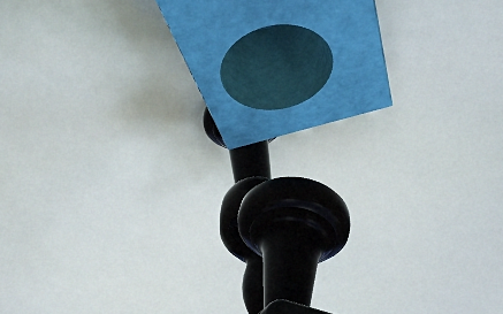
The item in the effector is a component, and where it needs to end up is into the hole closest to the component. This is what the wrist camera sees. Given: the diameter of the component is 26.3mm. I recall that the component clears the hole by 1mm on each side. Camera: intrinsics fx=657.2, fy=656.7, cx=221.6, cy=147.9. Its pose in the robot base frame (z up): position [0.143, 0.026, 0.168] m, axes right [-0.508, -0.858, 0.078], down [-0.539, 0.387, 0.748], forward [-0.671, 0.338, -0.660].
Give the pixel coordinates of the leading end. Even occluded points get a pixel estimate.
(294,213)

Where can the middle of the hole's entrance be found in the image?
(276,69)

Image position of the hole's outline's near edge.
(268,25)

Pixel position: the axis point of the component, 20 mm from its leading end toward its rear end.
(288,282)

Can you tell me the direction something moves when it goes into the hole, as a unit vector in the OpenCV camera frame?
[-0.08, -0.75, 0.66]

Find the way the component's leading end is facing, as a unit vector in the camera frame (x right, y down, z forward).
[0.14, -0.67, 0.73]

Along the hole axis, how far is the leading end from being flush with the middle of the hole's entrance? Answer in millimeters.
31.6 mm

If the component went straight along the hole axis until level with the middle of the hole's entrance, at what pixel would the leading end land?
(276,118)

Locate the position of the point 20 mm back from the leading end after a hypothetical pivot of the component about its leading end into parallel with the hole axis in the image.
(308,288)

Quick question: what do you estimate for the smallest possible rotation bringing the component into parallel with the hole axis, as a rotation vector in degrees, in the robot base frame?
[8, -12, 0]

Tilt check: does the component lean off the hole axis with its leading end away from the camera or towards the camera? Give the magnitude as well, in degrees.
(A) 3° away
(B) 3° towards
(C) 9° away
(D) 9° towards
C

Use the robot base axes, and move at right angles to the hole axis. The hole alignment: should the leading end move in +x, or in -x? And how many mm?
+x, 15.5 mm

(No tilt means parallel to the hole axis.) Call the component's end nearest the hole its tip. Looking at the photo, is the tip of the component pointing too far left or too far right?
It's pointing too far right.

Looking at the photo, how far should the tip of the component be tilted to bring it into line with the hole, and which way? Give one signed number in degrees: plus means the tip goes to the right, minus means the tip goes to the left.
-11°

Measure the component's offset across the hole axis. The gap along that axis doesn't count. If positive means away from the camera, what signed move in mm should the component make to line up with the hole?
-17.2 mm

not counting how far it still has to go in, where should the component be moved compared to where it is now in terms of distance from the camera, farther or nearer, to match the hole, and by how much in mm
nearer, 17.2 mm

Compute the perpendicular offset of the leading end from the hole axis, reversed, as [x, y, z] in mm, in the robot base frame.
[15.5, -7.9, 0.0]

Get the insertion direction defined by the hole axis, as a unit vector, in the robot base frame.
[0.00, 0.00, -1.00]
